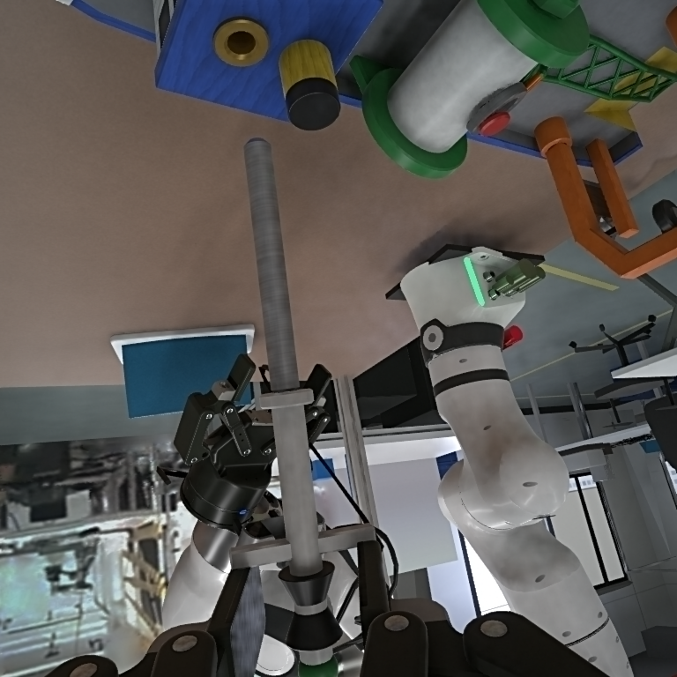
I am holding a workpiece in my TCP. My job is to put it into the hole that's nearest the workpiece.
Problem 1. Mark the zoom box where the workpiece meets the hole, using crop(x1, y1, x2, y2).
crop(80, 0, 340, 260)
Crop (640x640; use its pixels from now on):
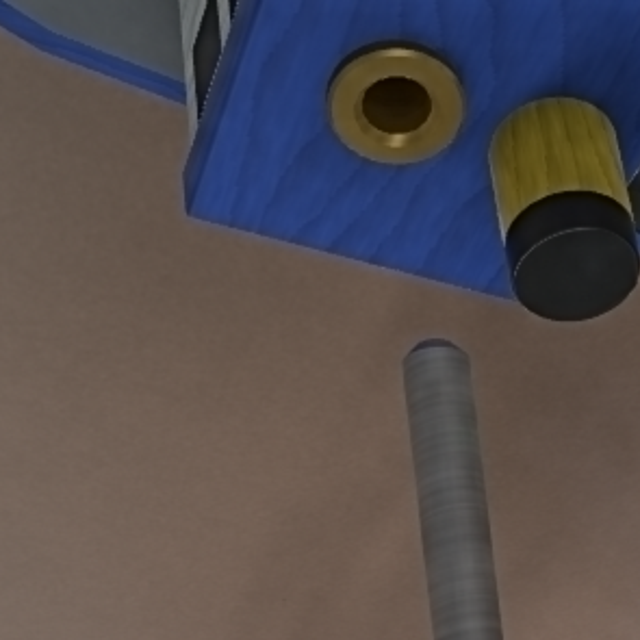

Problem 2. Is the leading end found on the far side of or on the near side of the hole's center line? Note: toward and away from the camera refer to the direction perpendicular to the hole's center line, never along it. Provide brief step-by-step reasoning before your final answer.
Leading end at (434, 346), hole at (397, 111)
Gap along the axis ≈ 34.1 mm
Pushed straight in, it lands at (401, 121)
Its miss has a component of 10.4 px to the far side
Scale that way ≈ 6.71 px/mm
Offset = 10.4 / 6.71 = 1.5 mm
Answer: far side

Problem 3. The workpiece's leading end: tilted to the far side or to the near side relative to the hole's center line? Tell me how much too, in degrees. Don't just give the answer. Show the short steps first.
If it were straight, the workpiece would be seen about 51° from end-on
It's seen about 67° from end-on
Its back end leans 67 - 51 = 16° to the far side, so its leading end points to the near side
Answer: near side, 16°

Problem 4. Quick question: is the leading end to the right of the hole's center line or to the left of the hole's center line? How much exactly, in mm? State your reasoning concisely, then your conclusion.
Leading end at (434, 346), hole at (397, 111)
Gap along the axis ≈ 34.1 mm
Pushed straight in, it lands at (401, 121)
Its miss has a component of 2.7 px right
Scale that way ≈ 8.13 px/mm
Offset = 2.7 / 8.13 = 0.3 mm
Answer: right, 0.3 mm

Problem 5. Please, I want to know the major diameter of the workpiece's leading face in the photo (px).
64 px

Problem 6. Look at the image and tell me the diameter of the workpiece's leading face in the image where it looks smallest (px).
27 px

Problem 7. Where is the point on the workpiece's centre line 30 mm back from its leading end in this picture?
(463, 599)

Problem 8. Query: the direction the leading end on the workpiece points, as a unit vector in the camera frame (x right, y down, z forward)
[-0.12, -0.99, 0.06]

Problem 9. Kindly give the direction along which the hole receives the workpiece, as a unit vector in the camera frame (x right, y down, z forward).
[-0.16, -0.93, 0.32]

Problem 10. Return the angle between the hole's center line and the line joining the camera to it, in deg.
43°

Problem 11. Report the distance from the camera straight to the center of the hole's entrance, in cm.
19.5 cm

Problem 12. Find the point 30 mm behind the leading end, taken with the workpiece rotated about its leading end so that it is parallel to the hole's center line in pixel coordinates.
(466, 571)

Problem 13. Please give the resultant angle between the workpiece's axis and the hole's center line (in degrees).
16°
